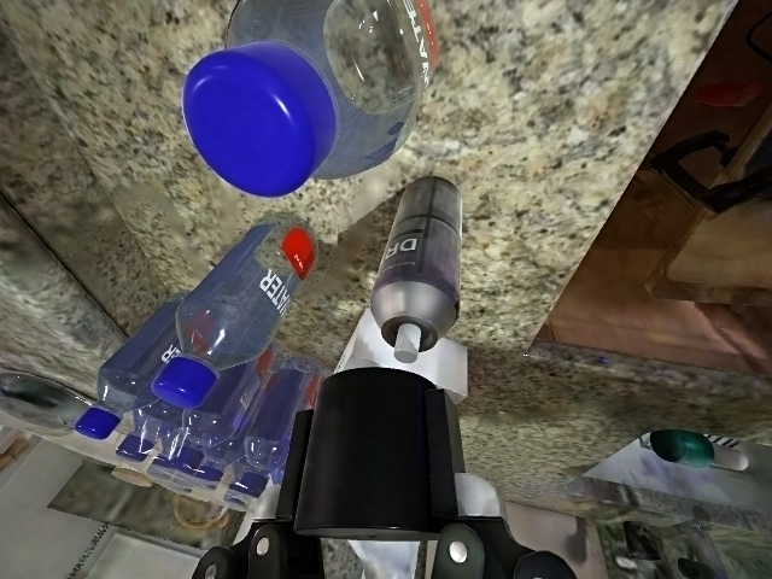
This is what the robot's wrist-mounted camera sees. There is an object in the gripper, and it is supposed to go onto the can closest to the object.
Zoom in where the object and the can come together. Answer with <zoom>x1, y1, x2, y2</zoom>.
<zoom>230, 280, 440, 490</zoom>
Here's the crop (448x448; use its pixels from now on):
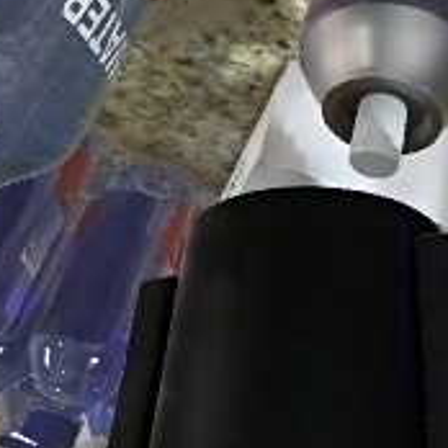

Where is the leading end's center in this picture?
(316,246)

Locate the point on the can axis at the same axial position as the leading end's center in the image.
(356,264)

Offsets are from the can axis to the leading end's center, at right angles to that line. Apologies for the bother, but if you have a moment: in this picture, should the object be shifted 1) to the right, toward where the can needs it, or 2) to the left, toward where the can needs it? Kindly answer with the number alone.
1

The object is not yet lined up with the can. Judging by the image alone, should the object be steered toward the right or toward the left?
Toward the right

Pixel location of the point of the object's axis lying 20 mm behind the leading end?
(311,354)

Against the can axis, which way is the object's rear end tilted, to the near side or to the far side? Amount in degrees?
Far side, 4°

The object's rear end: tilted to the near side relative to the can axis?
No

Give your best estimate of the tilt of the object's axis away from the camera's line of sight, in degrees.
67°

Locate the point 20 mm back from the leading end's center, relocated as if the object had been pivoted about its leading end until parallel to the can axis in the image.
(293,349)

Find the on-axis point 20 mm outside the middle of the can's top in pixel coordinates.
(359,246)

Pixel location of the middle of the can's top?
(373,166)

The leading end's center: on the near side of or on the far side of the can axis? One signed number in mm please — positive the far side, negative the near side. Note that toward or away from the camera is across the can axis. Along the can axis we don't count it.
-3.8

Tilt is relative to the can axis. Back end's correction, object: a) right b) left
b

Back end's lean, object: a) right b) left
a

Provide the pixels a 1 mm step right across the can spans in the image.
4.4

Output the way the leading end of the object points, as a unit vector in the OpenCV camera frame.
[0.02, -0.75, 0.67]

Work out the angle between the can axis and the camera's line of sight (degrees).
56°

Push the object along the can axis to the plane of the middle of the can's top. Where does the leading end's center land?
(337,149)
